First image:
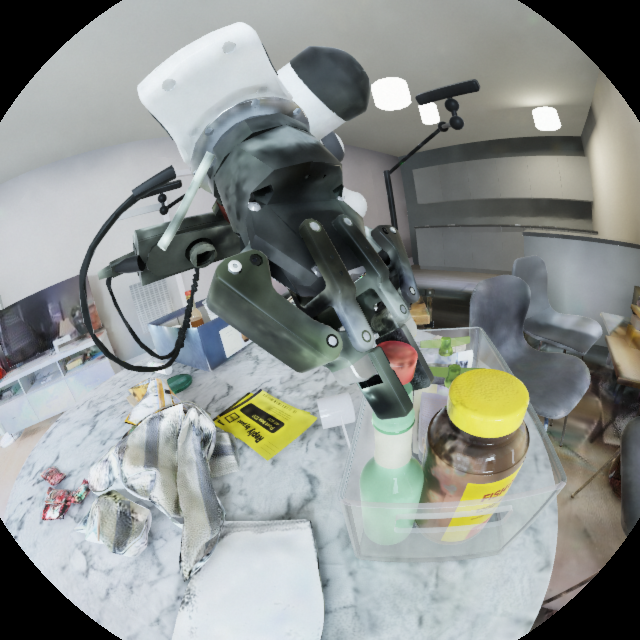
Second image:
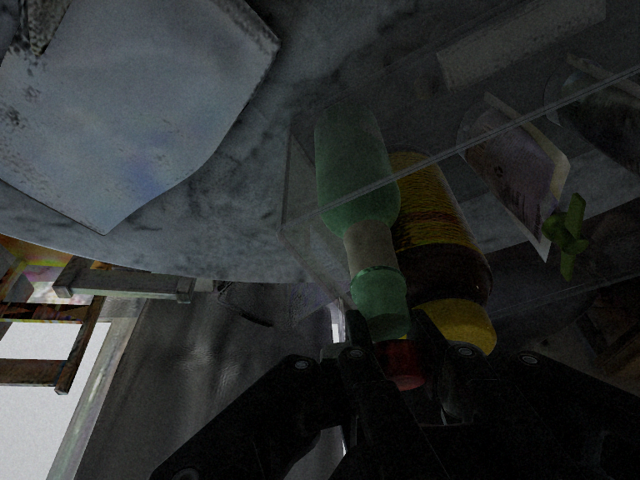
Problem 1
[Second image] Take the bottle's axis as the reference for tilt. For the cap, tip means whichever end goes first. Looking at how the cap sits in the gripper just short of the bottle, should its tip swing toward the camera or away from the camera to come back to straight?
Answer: Its tip should swing 9° away from the camera.

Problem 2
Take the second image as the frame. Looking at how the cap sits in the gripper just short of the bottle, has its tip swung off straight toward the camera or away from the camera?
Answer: Its tip has swung 9° toward the camera.

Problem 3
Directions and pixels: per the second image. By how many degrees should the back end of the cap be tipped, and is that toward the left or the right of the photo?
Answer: 2°, toward the right.

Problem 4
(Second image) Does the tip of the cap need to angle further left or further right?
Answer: Further left

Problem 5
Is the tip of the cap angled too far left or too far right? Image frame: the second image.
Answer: Too far right
